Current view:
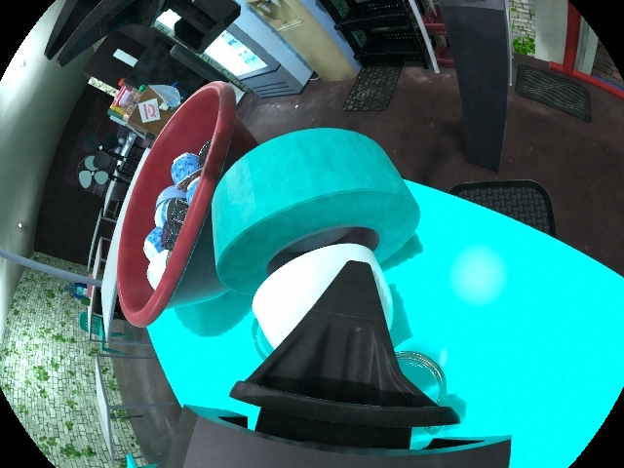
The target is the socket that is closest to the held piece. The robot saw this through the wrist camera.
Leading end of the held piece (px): [317, 290]
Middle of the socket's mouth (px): [324, 259]
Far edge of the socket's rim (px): [328, 276]
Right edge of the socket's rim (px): [379, 241]
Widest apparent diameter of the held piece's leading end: 133 px
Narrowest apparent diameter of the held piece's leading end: 63 px
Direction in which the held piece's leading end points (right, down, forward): [-0.38, -0.67, 0.64]
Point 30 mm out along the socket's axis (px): [337, 299]
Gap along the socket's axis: 23.7 mm
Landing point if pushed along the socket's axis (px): [307, 257]
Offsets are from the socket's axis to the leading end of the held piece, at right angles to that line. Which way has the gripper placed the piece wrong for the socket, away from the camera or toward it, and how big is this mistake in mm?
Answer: Toward the camera, 14.8 mm.
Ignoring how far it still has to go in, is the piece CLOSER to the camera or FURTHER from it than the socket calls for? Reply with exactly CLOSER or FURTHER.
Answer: CLOSER
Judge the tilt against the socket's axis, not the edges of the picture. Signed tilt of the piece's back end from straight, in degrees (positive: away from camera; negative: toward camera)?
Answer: -13°
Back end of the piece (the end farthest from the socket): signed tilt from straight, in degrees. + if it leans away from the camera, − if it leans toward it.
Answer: -13°
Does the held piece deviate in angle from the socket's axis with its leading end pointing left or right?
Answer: Left
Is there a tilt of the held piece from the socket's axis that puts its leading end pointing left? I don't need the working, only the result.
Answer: Yes
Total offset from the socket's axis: 18.3 mm
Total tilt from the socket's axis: 15 deg
